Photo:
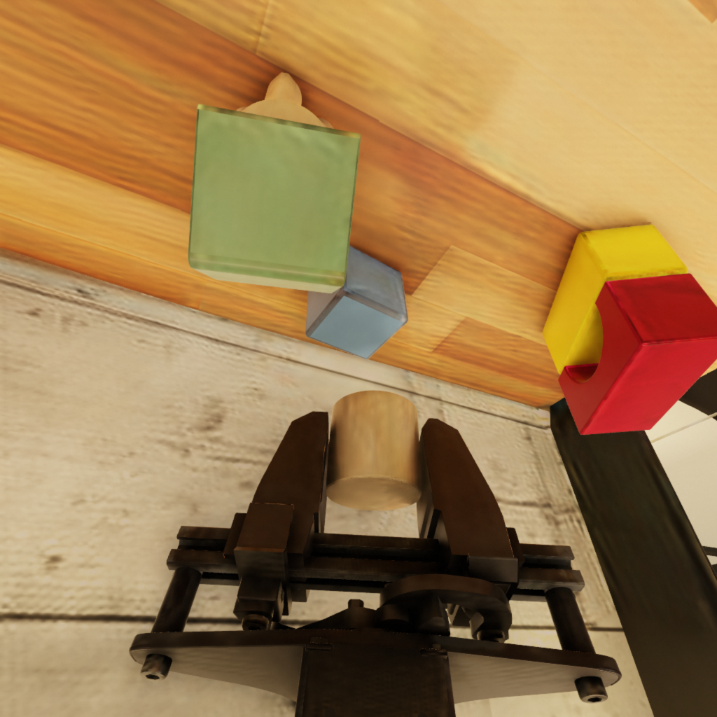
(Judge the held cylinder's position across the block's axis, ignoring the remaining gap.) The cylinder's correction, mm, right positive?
-5.2 mm
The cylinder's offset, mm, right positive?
5.2 mm
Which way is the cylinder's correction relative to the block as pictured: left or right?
Left
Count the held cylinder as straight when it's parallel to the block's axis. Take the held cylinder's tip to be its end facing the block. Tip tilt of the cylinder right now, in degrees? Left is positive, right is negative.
-4°
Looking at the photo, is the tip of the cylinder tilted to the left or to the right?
To the right.
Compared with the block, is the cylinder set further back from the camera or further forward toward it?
Further back
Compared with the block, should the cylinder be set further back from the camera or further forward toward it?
Further forward
